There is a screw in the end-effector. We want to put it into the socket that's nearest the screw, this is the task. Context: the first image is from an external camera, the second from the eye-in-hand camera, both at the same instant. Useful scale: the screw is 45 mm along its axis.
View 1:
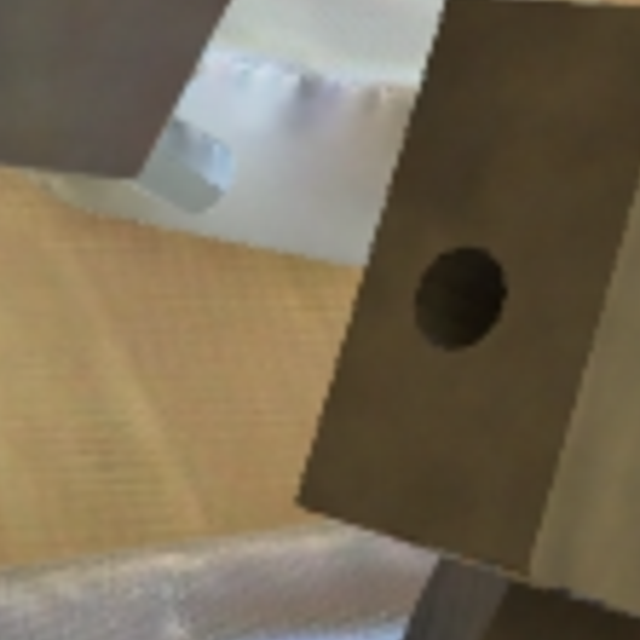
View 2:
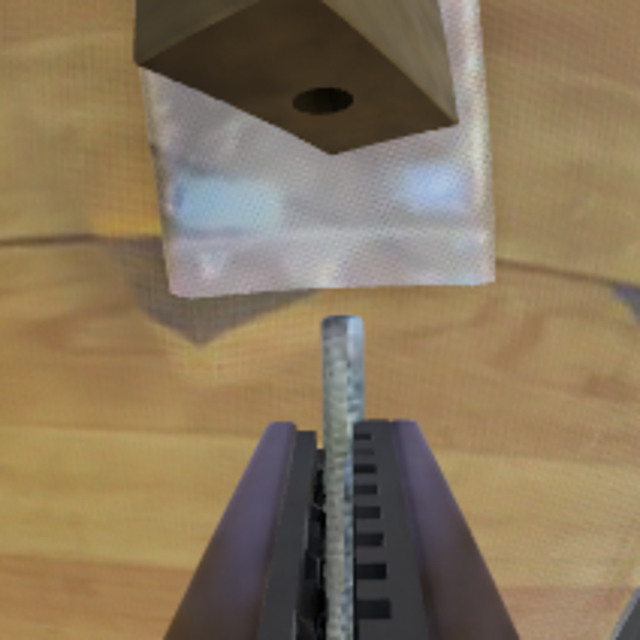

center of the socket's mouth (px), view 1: (459,297)
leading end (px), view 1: (207,179)
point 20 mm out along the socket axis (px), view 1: (275,208)
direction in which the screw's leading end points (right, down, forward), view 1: [0.66, 0.35, 0.67]
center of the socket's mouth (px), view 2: (322,101)
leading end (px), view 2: (341,317)
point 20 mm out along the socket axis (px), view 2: (336,260)
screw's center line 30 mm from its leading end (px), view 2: (344,583)
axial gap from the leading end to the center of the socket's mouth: 26 mm
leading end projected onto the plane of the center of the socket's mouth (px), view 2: (324,102)
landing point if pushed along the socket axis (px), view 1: (458,301)
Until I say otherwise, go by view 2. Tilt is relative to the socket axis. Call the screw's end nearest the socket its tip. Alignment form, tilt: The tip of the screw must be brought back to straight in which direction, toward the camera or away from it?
The tip must be brought back 1.6° toward the camera.
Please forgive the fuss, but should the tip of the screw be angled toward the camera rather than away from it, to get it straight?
Yes
